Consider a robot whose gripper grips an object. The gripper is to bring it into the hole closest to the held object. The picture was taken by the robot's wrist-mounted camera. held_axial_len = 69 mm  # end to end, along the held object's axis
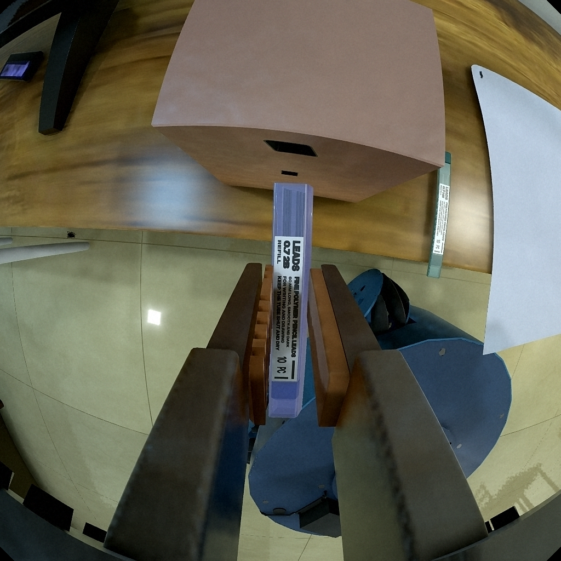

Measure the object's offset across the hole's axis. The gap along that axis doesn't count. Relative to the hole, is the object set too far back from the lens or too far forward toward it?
Too far back from the lens, 2.0 mm.
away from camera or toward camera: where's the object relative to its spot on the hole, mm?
away from camera, 2.0 mm
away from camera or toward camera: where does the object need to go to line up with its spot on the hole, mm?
toward camera, 2.0 mm
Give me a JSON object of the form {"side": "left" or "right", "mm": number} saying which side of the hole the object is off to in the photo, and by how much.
{"side": "right", "mm": 1.9}
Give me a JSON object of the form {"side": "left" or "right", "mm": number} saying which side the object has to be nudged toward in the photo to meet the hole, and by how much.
{"side": "left", "mm": 1.9}
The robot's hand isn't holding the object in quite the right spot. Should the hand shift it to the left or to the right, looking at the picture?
It should shift it to the left.
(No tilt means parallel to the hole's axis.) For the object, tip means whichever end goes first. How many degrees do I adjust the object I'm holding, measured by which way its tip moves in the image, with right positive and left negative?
6°
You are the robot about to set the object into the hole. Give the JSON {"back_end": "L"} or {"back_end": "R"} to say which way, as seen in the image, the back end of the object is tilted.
{"back_end": "R"}
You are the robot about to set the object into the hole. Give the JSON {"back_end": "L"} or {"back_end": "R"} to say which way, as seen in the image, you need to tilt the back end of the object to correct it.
{"back_end": "L"}
